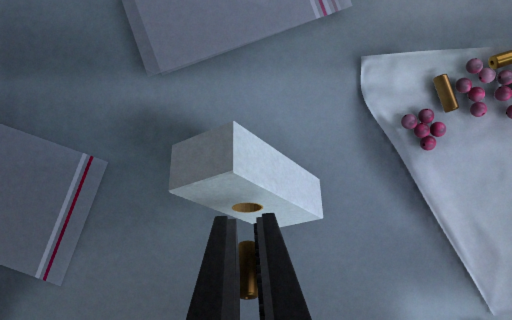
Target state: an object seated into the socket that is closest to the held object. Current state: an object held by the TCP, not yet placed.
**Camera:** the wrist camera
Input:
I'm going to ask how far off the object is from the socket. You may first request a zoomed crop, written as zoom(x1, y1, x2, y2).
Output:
zoom(160, 150, 330, 320)
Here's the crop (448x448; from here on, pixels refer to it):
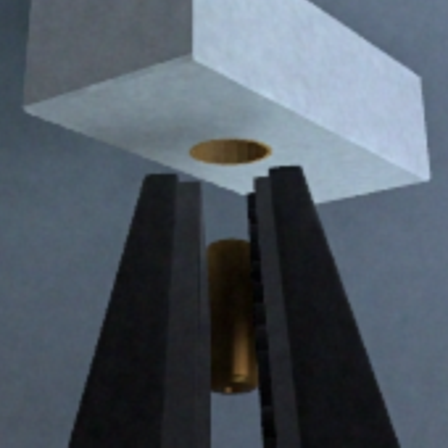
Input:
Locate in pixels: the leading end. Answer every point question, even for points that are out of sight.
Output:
(231, 245)
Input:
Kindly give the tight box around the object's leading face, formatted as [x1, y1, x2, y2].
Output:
[205, 236, 257, 253]
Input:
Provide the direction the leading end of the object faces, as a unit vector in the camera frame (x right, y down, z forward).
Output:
[-0.02, -0.85, 0.53]
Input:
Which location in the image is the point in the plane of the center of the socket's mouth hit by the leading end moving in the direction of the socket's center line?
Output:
(229, 143)
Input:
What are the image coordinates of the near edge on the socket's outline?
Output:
(230, 139)
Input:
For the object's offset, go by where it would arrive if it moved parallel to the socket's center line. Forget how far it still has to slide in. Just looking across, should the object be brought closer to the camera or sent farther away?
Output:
farther away
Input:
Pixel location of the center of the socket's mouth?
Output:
(230, 152)
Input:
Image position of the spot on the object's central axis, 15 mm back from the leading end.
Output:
(232, 354)
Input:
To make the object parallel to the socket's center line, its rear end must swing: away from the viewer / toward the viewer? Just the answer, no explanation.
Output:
Away
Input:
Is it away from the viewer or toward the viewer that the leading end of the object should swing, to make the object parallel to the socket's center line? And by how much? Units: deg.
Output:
Toward, 6 deg
